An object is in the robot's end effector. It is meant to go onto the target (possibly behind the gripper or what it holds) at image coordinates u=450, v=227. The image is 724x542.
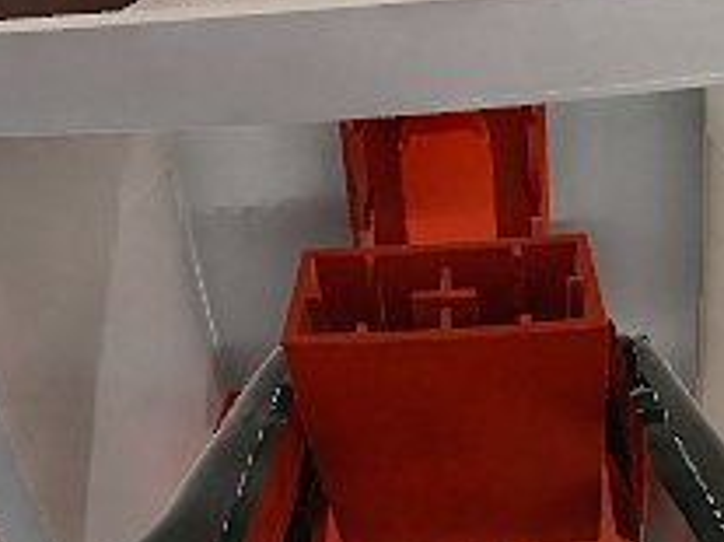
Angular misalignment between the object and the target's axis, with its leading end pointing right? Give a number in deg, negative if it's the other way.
1
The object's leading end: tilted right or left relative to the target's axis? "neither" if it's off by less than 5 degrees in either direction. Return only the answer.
neither
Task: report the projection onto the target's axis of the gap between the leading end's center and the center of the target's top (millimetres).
34.9 mm
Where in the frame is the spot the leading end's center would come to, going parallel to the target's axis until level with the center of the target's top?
[452, 241]
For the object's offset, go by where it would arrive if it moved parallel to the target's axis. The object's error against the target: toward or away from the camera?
Away
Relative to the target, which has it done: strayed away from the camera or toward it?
away
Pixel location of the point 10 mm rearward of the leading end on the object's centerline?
[458, 424]
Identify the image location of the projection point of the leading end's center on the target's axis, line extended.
[455, 346]
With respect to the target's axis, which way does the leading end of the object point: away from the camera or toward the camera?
Toward
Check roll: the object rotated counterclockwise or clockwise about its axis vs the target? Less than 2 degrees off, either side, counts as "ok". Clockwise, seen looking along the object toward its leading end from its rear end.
ok
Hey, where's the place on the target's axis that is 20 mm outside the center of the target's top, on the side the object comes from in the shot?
[452, 288]
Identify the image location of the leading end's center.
[457, 364]
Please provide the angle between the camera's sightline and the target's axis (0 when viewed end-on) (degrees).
25 degrees
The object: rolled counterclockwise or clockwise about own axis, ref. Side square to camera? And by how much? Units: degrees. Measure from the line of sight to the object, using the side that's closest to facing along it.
Counterclockwise, 4 degrees
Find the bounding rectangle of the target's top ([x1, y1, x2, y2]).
[333, 74, 555, 357]
